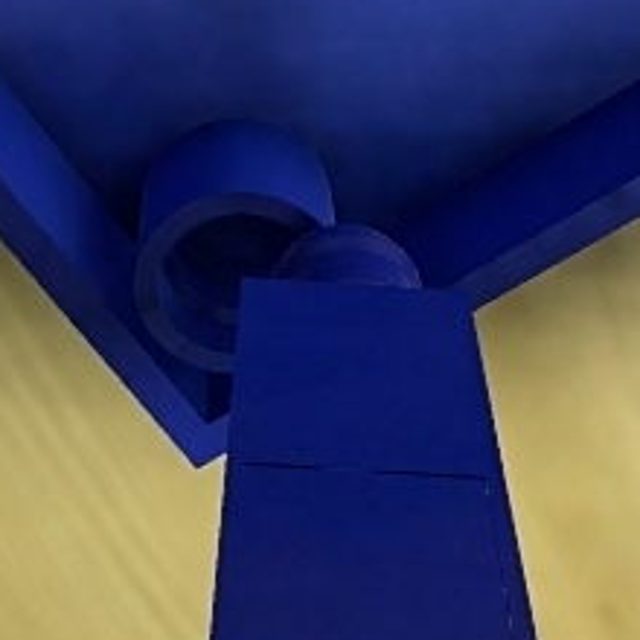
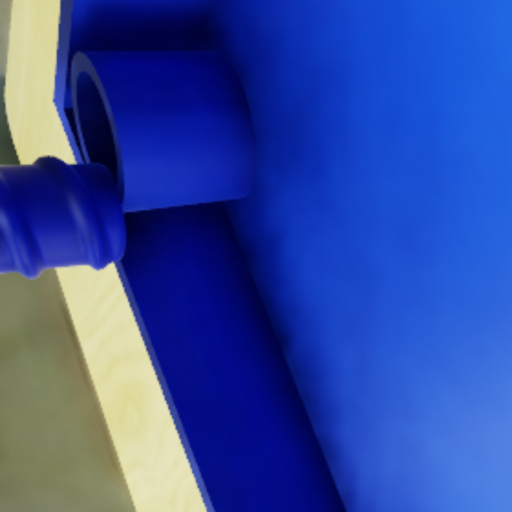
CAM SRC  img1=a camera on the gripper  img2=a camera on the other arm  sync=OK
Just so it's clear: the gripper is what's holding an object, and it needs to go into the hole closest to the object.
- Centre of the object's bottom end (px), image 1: (343,280)
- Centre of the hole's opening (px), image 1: (239,285)
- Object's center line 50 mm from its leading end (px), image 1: (352,509)
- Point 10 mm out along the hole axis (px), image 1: (240,322)
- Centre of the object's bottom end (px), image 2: (110,213)
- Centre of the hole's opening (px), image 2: (96,135)
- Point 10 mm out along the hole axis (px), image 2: (37,138)
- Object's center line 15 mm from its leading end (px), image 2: (22,218)
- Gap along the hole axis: 0.8 mm
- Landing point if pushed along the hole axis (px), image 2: (115,212)
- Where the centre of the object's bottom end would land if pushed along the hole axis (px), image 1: (343,278)
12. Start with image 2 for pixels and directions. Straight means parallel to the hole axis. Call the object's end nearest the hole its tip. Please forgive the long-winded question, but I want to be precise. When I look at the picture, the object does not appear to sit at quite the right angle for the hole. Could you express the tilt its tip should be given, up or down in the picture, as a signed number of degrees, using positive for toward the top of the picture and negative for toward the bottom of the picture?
+4°
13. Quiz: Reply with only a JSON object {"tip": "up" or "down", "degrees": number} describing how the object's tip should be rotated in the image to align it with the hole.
{"tip": "up", "degrees": 4}
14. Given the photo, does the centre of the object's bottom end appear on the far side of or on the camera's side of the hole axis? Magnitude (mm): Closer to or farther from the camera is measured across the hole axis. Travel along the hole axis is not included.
Far side, 0.3 mm
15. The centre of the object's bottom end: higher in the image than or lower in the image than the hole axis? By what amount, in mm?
Lower, 15.7 mm
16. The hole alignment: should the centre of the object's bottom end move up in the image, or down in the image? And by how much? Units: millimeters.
Up, 15.7 mm
